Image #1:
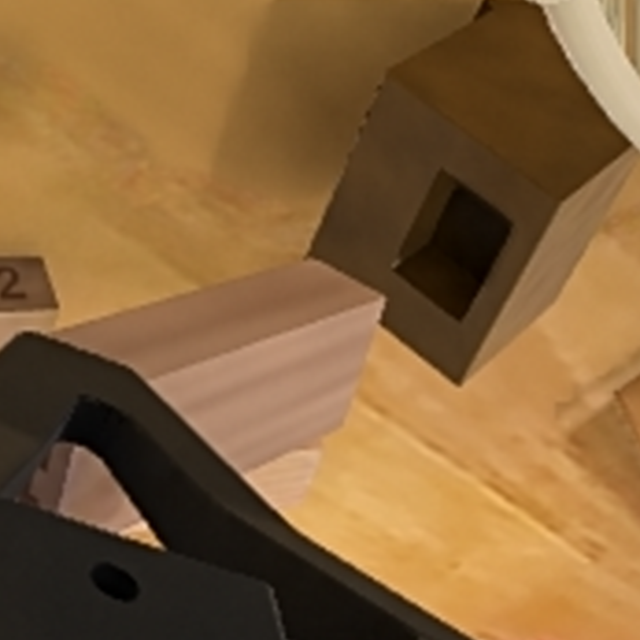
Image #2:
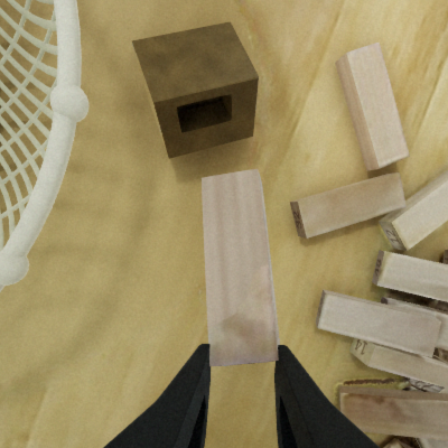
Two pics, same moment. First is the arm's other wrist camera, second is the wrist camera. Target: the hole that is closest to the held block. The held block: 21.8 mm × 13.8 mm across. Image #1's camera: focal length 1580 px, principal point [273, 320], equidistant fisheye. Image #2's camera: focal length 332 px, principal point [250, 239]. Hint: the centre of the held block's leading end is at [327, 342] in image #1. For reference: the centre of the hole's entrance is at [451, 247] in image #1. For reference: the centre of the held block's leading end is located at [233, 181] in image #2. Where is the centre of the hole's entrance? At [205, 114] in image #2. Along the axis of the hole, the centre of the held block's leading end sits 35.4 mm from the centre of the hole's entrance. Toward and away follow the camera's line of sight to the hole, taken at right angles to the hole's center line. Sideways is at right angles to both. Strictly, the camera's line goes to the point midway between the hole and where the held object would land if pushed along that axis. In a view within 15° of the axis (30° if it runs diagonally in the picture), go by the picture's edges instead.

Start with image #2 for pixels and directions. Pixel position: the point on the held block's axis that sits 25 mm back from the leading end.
[237, 242]
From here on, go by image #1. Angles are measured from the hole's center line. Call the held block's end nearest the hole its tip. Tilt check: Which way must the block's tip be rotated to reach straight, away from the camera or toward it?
The tip must be rotated 13° toward the camera.
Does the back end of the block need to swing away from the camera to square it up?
Yes
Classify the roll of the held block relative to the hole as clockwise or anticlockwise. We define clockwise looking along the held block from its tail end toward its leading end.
Anticlockwise
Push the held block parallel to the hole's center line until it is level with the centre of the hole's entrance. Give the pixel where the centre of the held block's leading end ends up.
[453, 247]
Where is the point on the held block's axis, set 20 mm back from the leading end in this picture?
[250, 371]
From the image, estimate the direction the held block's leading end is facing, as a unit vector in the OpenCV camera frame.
[0.55, -0.18, 0.82]
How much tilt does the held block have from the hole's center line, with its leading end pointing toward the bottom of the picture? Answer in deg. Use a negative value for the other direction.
9
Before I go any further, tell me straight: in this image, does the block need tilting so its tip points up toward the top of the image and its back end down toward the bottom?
Yes
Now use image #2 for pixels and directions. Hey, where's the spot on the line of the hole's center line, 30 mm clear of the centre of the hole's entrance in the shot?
[229, 170]
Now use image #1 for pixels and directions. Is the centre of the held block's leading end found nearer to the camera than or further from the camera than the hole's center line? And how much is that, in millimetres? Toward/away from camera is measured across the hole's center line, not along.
0 mm
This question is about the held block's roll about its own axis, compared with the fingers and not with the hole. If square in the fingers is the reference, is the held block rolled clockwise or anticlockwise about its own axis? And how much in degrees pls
11° anticlockwise
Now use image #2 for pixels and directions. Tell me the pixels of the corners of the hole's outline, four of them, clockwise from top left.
[176, 106], [231, 93], [231, 120], [181, 133]
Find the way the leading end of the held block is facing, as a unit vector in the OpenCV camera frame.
[-0.09, -0.94, 0.32]
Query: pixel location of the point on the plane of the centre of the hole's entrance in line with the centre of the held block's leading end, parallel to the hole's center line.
[204, 113]
